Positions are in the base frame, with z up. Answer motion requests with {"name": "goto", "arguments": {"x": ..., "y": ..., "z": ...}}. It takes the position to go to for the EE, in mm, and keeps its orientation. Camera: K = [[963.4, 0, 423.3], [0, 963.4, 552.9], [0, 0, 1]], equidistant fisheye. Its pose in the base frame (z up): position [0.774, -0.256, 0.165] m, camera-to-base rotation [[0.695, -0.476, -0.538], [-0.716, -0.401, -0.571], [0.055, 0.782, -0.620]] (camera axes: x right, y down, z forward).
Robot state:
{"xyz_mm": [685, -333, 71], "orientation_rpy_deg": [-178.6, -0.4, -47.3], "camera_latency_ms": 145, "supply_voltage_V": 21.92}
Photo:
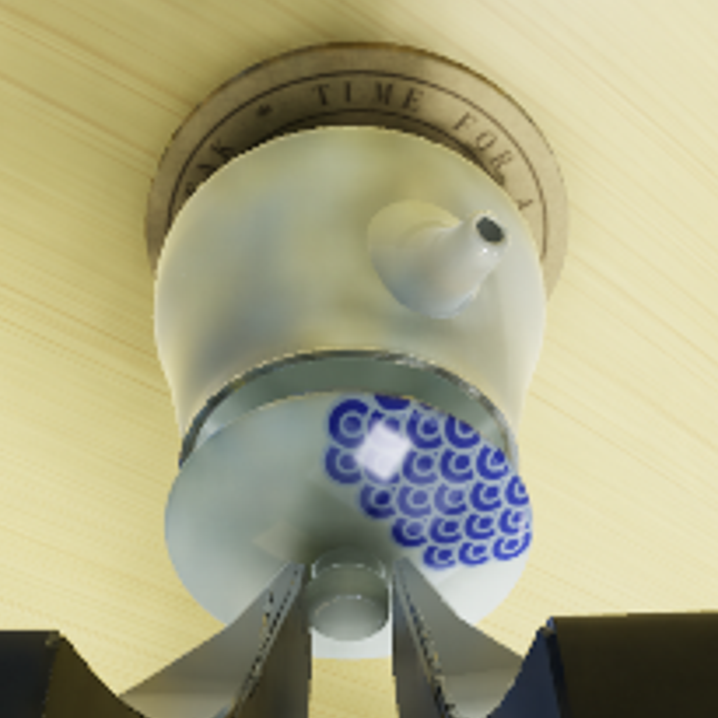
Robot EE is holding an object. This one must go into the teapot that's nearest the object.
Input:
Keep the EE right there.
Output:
{"name": "goto", "arguments": {"x": 685, "y": -333, "z": 71}}
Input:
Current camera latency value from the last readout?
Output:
145 ms
